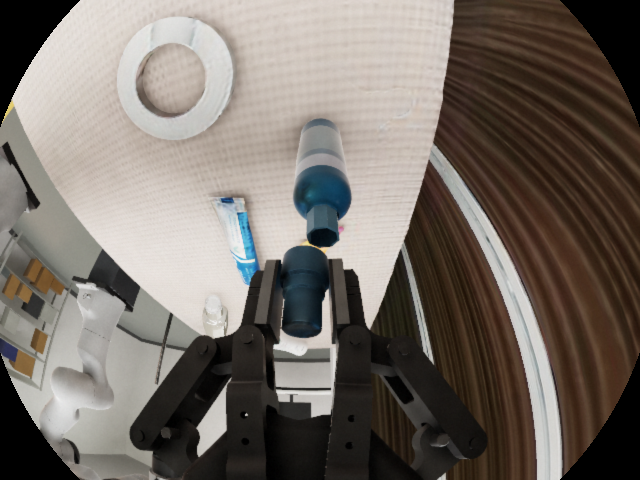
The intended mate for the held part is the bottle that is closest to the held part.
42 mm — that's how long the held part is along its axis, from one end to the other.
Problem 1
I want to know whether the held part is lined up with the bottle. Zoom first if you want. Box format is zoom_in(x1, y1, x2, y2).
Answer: zoom_in(240, 210, 400, 370)
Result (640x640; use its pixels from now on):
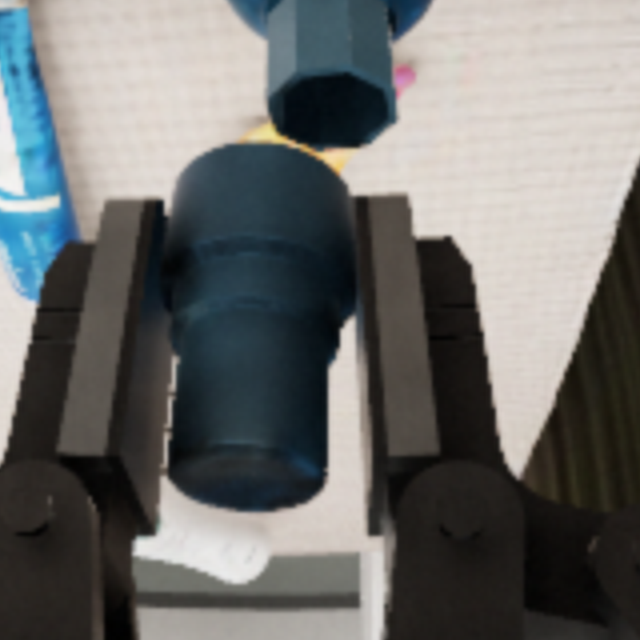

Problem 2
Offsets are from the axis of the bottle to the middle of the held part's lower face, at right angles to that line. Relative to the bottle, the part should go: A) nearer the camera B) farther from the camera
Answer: A

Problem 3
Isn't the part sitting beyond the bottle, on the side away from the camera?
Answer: Yes

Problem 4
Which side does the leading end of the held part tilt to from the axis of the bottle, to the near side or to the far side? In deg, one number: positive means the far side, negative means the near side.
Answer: 7

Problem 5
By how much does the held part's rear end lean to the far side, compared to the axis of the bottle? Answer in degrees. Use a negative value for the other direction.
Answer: -7

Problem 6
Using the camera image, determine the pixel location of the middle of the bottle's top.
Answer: (333, 111)

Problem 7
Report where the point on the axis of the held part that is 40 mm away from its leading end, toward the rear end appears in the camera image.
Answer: (256, 472)

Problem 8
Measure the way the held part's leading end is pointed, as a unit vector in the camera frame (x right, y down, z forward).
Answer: [-0.02, -0.68, 0.74]

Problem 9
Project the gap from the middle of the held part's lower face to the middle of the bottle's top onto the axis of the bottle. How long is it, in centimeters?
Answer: 1.17 cm

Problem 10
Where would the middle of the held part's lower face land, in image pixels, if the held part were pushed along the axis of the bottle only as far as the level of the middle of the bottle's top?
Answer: (265, 135)
